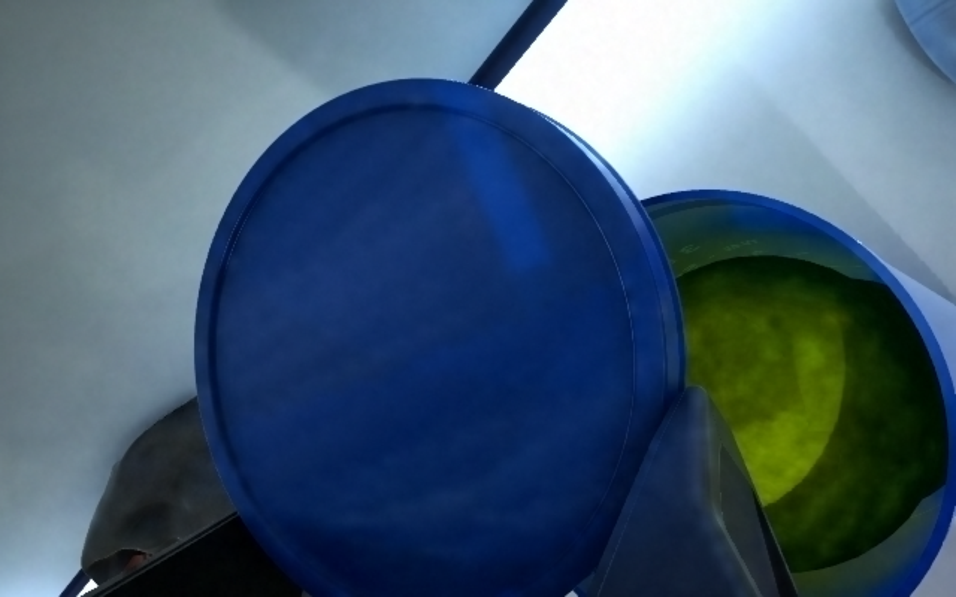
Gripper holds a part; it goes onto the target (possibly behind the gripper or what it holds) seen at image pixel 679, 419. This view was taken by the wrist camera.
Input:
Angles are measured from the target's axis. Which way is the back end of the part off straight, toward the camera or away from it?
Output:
Toward the camera, by 11°.
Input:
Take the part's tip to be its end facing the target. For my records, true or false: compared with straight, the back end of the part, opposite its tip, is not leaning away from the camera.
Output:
True
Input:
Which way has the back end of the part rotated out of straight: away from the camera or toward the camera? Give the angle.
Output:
Toward the camera, 11°
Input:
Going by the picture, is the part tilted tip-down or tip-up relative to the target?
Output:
tip-up
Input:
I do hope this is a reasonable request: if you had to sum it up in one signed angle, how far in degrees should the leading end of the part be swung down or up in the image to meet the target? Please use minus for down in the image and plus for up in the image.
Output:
-5°
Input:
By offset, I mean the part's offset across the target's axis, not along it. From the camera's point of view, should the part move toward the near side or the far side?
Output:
Toward the near side.
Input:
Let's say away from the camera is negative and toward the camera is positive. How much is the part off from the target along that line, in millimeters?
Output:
-27 mm
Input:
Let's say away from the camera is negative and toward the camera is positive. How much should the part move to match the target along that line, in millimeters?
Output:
+27 mm
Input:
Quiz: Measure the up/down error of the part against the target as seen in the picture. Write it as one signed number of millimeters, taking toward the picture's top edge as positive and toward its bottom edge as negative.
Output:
+13 mm
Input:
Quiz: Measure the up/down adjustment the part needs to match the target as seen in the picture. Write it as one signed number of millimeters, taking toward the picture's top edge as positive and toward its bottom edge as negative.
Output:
-13 mm
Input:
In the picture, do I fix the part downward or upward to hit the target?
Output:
Fix it downward in the picture.
